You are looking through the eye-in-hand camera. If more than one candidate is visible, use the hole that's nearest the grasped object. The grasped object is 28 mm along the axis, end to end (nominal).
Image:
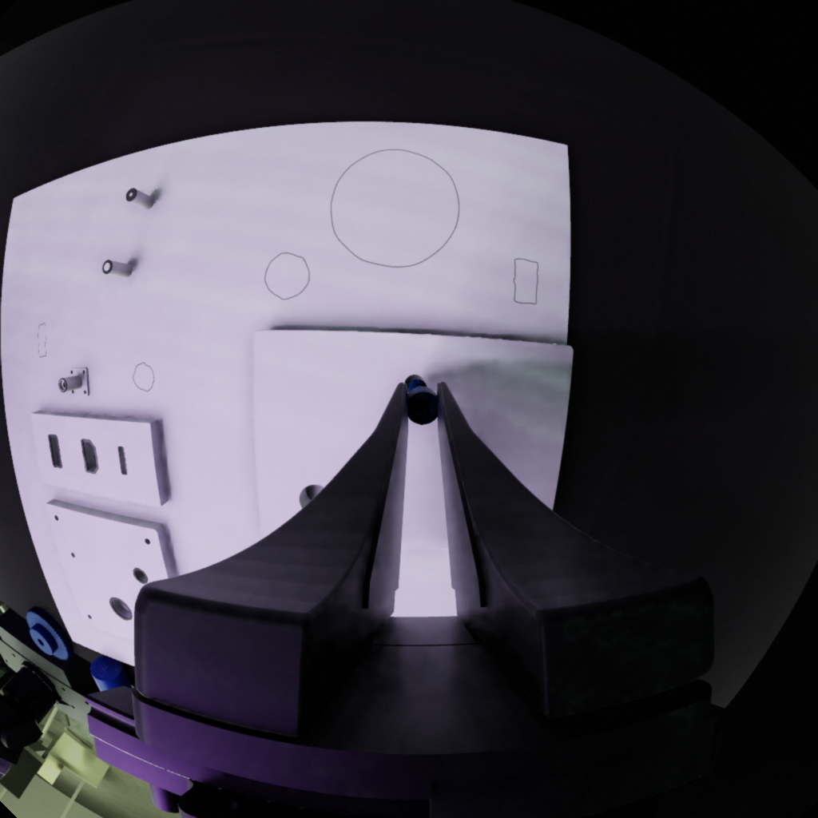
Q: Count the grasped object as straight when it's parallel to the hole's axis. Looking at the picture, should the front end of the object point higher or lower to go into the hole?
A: lower
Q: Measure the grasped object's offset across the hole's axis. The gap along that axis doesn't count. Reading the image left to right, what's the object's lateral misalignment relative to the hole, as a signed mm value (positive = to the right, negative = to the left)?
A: +0.7 mm
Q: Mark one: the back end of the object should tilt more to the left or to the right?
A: left
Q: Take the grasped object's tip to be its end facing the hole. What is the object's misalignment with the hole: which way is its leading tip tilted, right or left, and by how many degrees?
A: Left, 2 degrees
